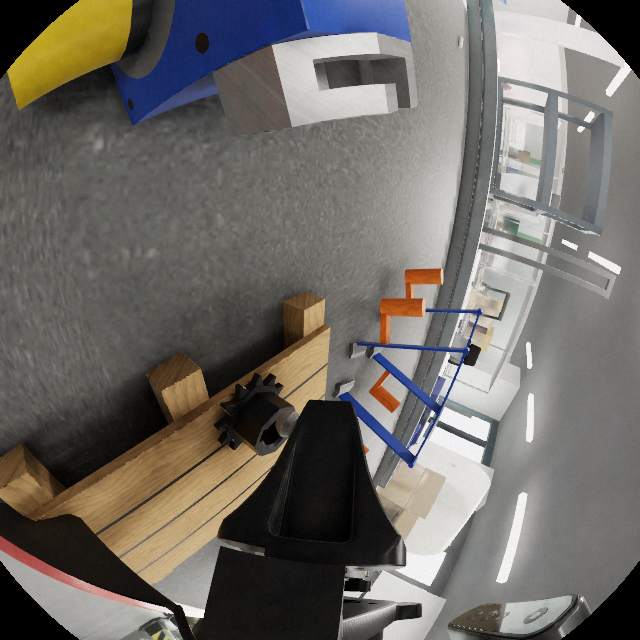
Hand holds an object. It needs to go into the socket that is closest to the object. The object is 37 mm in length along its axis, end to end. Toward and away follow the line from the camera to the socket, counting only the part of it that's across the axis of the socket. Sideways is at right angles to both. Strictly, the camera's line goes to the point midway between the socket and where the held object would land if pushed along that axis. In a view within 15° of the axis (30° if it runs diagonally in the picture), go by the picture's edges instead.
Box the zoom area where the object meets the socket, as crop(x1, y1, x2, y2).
crop(200, 350, 320, 470)
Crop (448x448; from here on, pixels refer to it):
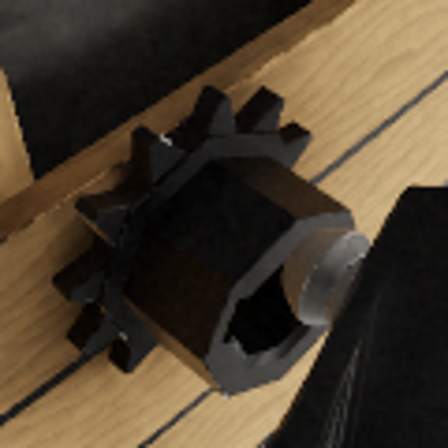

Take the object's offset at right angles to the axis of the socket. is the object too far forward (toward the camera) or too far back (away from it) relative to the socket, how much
too far forward, 15.8 mm

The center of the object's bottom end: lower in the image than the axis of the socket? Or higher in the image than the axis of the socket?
Higher

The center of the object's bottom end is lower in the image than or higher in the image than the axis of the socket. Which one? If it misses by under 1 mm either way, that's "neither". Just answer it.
Higher
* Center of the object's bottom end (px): [305, 259]
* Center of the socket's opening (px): [282, 308]
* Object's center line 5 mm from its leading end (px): [331, 276]
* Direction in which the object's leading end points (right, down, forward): [-0.81, -0.32, 0.50]
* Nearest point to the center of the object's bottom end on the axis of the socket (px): [310, 328]
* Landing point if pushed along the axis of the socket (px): [275, 238]
